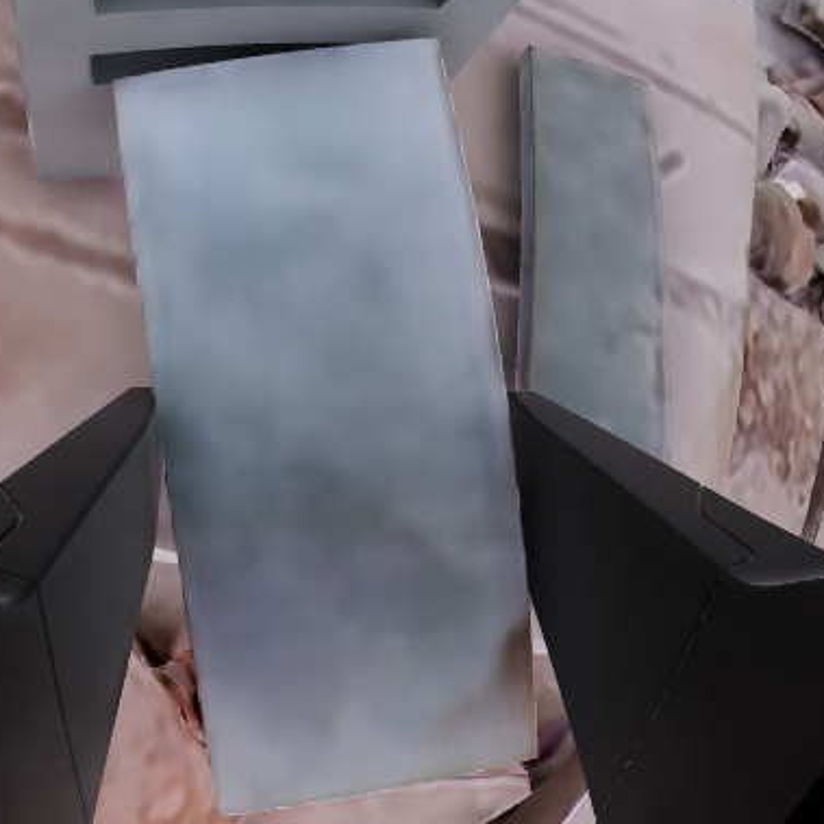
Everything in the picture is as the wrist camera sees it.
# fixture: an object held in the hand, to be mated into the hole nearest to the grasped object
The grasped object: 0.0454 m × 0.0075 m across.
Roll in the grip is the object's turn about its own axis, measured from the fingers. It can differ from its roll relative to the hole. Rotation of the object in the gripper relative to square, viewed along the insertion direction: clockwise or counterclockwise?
Counterclockwise
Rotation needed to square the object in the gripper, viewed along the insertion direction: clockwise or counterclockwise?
Clockwise
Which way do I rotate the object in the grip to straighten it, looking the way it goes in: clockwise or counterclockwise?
clockwise
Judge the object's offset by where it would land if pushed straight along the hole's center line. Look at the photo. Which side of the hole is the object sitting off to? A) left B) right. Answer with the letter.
B
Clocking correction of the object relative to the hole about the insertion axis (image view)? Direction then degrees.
CW 14.6 deg
